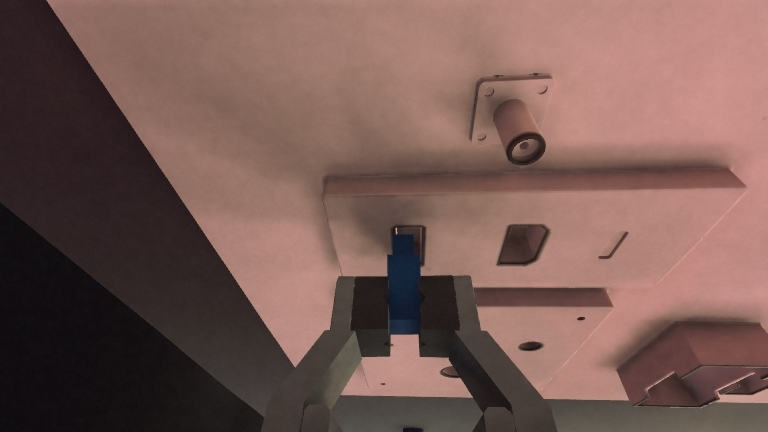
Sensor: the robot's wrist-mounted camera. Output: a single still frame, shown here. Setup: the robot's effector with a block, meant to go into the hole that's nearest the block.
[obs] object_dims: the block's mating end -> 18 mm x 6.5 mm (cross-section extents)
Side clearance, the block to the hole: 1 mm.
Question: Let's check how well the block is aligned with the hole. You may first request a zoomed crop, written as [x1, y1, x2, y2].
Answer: [310, 170, 490, 350]
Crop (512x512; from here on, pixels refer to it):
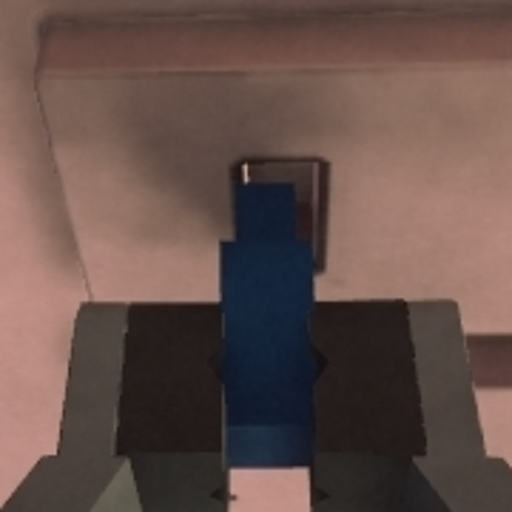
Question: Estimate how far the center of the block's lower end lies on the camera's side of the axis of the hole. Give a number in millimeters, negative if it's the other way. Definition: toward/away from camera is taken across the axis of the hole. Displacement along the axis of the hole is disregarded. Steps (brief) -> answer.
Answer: Leading end at [267, 231], hole at [282, 220]
Gap along the axis ≈ 3.0 mm
Pushed straight in, it lands at [267, 210]
Its miss has a component of 9.6 px toward the camera
Scale that way ≈ 5.28 px/mm
Offset = 9.6 / 5.28 = 1.8 mm
Final answer: 1.8
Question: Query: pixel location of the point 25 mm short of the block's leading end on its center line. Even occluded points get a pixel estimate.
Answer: [271, 440]
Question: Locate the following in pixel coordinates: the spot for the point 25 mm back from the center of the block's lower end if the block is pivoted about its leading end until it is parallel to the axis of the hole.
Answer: [269, 439]
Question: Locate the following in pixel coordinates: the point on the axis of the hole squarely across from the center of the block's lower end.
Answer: [282, 241]
